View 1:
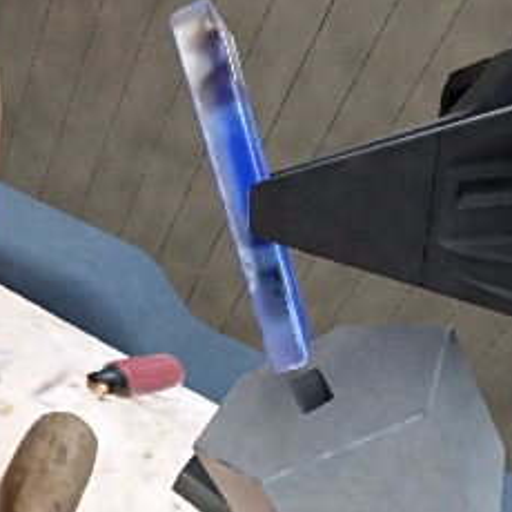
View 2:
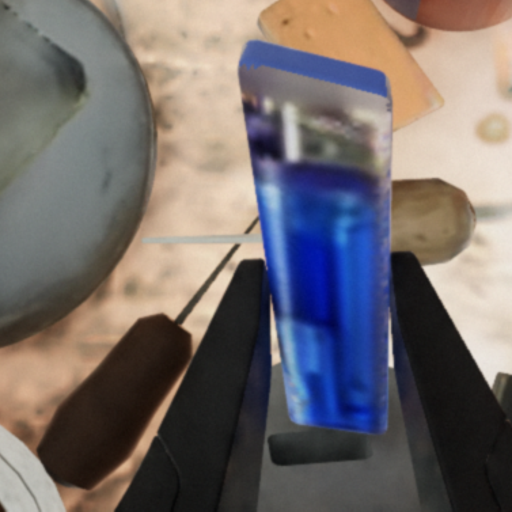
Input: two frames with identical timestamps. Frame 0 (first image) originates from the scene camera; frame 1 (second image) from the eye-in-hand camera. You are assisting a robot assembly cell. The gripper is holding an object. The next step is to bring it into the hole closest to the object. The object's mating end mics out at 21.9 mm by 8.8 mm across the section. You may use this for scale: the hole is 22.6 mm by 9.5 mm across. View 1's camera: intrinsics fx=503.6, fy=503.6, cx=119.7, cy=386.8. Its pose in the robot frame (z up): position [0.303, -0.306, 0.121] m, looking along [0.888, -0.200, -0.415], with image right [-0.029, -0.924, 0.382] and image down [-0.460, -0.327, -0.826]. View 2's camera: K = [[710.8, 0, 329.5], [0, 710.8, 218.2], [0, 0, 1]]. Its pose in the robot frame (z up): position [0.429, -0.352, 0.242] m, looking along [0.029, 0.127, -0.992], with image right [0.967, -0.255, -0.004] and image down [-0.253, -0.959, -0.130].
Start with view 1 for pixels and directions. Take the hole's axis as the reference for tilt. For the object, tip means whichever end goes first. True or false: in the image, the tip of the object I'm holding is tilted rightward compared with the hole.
False
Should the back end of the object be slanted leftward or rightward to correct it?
It should be slanted leftward.
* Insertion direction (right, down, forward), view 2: [0.07, 0.89, 0.46]
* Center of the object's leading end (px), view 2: [337, 415]
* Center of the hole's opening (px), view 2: [319, 446]
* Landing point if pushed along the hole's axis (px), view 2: [340, 445]
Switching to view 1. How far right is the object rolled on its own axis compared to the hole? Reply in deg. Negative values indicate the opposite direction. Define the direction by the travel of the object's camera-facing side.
-13.6
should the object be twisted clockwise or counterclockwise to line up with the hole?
counterclockwise
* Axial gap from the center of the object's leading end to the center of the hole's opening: 8.5 mm
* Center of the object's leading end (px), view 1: [292, 357]
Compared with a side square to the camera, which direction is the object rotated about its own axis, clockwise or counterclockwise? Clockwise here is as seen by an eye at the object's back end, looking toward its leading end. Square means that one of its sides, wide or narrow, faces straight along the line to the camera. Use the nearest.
Clockwise
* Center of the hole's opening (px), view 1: [309, 389]
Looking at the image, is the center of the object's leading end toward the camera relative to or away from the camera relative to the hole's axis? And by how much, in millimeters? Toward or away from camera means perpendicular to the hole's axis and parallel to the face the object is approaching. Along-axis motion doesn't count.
Away, 4.5 mm
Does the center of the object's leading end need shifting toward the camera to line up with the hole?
Yes
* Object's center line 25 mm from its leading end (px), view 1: [268, 267]
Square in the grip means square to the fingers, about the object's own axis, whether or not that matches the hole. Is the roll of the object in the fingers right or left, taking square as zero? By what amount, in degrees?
Left, 11.8 deg
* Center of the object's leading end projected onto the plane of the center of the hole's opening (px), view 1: [306, 382]
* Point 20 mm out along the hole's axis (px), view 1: [274, 326]
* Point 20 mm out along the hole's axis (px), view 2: [311, 373]
